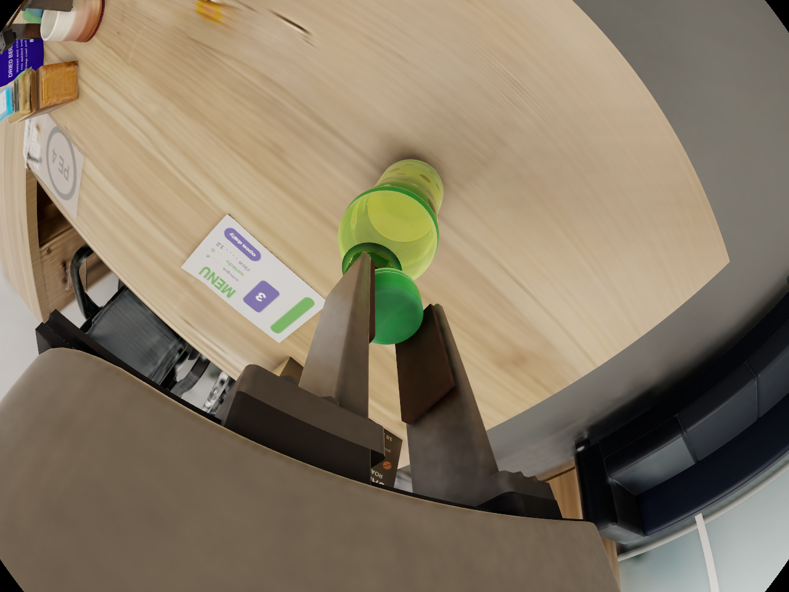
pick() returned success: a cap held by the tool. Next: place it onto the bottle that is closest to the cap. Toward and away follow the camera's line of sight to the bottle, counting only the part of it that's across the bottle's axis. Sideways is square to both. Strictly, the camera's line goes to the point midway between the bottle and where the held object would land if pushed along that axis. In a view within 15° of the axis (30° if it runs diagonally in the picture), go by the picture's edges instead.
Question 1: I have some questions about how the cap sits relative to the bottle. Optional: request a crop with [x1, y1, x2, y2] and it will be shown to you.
[280, 210, 470, 400]
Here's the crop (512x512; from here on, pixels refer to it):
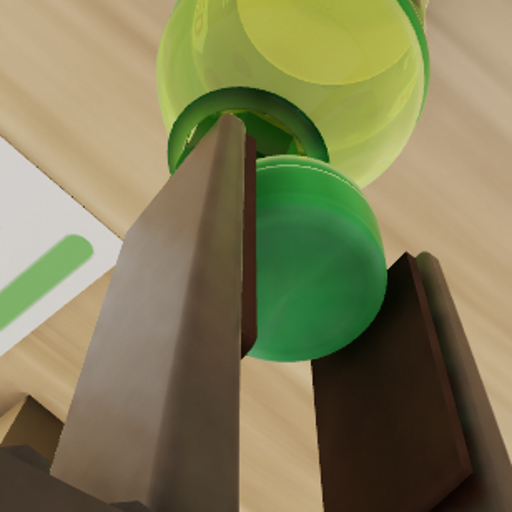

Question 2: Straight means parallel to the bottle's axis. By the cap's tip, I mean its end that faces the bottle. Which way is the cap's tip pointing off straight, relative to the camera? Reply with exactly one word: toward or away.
away

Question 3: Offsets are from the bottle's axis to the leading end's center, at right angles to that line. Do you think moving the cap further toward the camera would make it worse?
Yes

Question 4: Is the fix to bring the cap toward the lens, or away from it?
Away from the lens, 7.9 mm.

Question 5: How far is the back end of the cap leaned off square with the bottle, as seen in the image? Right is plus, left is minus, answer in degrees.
12.0°

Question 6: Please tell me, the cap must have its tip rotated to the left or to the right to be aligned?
To the right.

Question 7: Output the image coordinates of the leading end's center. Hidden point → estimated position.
(285, 235)

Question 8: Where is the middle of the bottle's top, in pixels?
(229, 199)

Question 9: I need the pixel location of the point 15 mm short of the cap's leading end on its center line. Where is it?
(289, 290)

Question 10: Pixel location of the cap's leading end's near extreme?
(317, 158)

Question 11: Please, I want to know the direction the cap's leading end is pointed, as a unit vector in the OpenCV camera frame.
[-0.06, -0.53, 0.85]

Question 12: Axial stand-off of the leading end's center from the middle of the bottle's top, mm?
15.8 mm

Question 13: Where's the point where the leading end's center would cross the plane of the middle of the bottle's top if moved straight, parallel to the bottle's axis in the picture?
(301, 188)
